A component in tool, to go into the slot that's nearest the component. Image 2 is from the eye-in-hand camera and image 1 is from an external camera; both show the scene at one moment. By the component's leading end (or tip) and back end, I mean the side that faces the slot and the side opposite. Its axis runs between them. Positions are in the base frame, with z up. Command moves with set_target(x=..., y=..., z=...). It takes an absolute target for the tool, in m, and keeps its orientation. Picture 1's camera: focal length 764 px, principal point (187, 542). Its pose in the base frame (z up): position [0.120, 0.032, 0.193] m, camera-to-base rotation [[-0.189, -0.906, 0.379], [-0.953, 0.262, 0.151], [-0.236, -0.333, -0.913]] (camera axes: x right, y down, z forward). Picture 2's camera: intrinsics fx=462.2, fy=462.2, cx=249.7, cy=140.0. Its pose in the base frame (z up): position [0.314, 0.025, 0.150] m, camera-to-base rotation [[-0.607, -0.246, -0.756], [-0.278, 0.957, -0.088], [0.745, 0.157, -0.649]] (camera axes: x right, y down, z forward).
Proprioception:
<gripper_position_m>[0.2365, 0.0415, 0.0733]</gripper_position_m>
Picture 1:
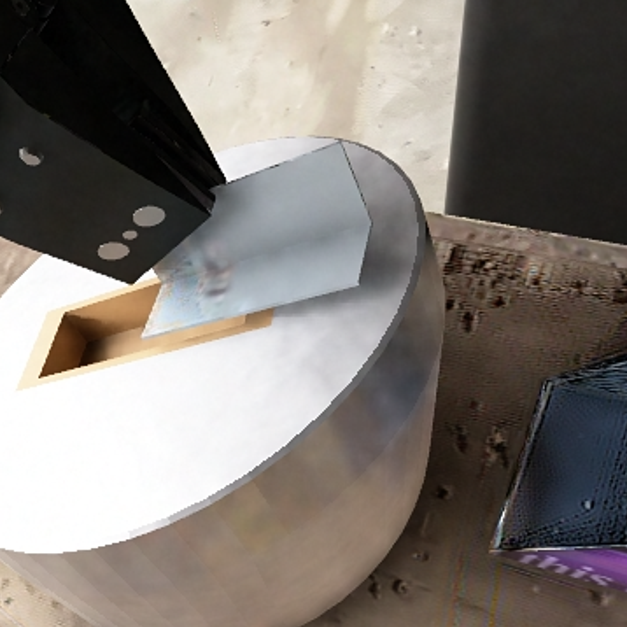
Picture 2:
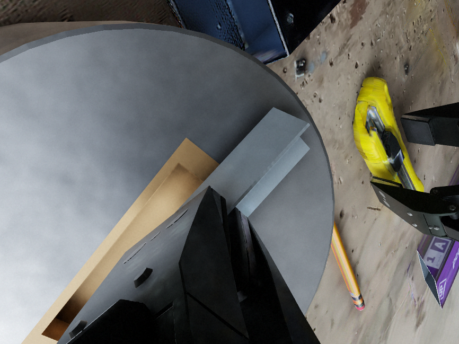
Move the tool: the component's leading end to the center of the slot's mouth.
set_target(x=0.2470, y=0.0657, z=0.0611)
